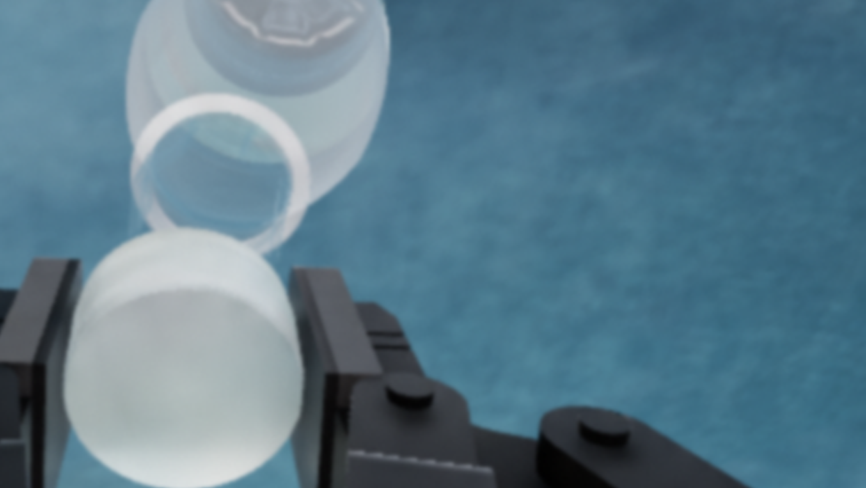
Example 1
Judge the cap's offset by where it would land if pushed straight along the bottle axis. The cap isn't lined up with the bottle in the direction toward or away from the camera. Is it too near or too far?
Too far

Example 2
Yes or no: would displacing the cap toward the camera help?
Yes

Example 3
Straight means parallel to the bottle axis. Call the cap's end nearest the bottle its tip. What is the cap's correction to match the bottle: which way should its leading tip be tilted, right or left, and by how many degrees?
Right, 10 degrees

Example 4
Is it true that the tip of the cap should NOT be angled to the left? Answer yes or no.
yes
